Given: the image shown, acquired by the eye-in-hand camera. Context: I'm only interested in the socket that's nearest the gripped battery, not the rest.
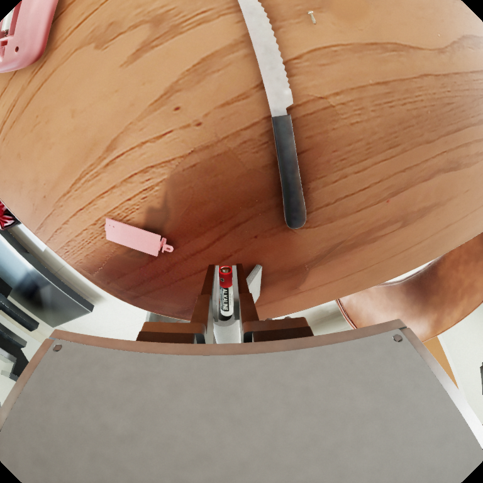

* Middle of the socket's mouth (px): (224, 314)
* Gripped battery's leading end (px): (227, 311)
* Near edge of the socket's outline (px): (225, 321)
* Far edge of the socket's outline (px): (223, 307)
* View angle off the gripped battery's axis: 42°
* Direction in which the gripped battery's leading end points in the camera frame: [-0.02, 0.87, 0.50]
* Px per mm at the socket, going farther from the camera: 1.0
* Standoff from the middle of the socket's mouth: 4.0 mm
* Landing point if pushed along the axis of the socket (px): (227, 314)
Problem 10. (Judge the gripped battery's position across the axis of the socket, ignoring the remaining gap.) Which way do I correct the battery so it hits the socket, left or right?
left
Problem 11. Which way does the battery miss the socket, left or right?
right
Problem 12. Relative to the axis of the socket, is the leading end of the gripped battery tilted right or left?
Left
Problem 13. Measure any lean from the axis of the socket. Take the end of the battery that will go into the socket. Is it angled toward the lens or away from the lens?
Toward the lens
